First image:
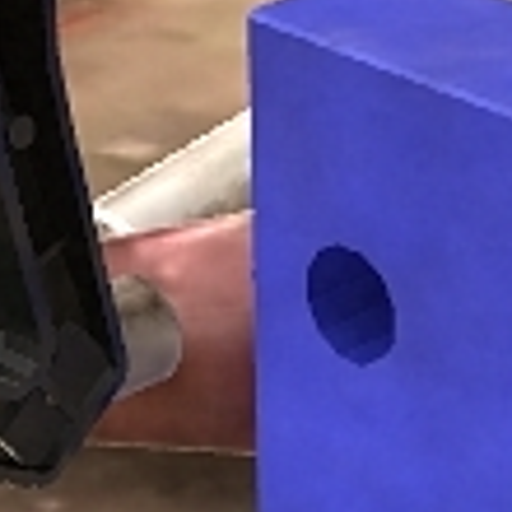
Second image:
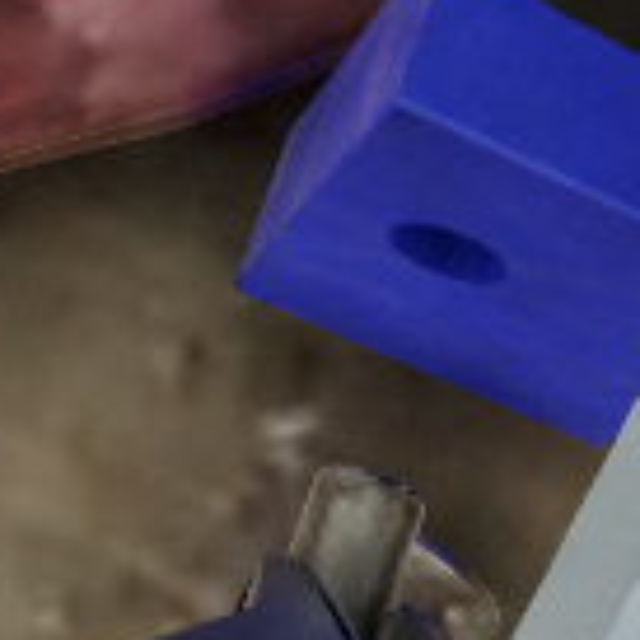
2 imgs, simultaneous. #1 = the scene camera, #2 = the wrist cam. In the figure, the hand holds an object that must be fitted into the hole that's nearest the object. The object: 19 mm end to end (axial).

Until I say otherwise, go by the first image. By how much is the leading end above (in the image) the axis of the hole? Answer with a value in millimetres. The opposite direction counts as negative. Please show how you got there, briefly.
Leading end at (149, 324), hole at (350, 305)
Gap along the axis ≈ 24.5 mm
Pushed straight in, it lands at (344, 239)
Its miss has a component of 63.5 px toward the top of the picture
Scale that way ≈ 10.83 px/mm
Offset = 63.5 / 10.83 = 5.9 mm
=> 5.9
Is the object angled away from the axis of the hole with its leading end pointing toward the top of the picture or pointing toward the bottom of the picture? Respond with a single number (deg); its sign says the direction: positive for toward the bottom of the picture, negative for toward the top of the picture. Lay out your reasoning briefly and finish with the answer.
Leading end at (149, 324)
10 mm back along its center line: (63, 360)
If it were straight, that would be at (64, 361)
The difference has a component of 1.3 px toward the top of the picture
At about 11.62 px/mm, that's 1.3 / 11.62 = 0.1 mm
Its back end leans asin(0.1 / 10) = 1° that way, so its leading end points toward the bottom of the picture
=> 1
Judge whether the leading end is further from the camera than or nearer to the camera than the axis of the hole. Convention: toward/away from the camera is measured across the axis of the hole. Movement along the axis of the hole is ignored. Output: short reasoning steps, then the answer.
The first image: leading end at (149, 324), hole at (350, 305)
The second image: leading end at (374, 484), hole at (447, 253)
Let g be the gap along the axis, d the offset away from the first image's camera, and s the offset downward in the first image
s ≈ -5.9 mm
In the first image it looks 17.0 mm out along the axis: 0.77 g + 0.63 d + 0.01 s = 17.0
In the second image it looks 0.6 mm across the axis (right is positive): -0.93 d + 0.37 s = 0.6
Solving: g = 24.6 mm, d = -3.0 mm
=> nearer
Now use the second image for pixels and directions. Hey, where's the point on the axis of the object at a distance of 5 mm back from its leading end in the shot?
(355, 537)
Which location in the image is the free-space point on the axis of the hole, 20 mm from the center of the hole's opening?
(377, 451)
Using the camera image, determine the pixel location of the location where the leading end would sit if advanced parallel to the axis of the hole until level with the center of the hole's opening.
(462, 231)
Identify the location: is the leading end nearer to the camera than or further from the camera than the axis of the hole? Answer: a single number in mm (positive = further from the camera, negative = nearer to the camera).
-6.6
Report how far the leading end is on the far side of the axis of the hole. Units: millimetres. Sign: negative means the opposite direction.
-6.6
